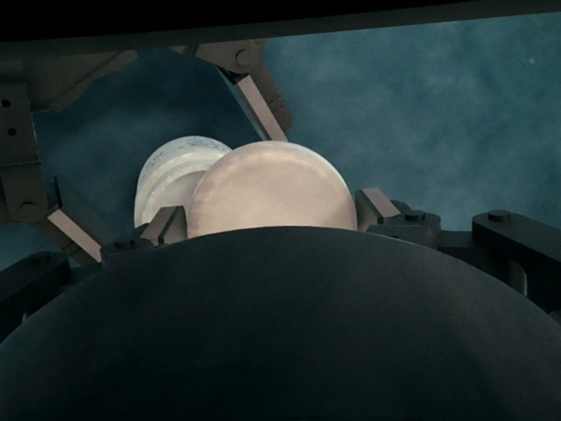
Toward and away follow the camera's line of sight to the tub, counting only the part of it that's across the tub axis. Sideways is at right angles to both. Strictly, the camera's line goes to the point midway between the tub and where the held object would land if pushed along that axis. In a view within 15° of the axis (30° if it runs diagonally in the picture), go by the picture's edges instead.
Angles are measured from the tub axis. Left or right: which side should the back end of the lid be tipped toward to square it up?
Right

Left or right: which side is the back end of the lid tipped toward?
Left

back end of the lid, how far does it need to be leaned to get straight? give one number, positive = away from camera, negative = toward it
+4°

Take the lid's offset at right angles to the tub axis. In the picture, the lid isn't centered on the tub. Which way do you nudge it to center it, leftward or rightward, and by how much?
Leftward, 20.7 mm
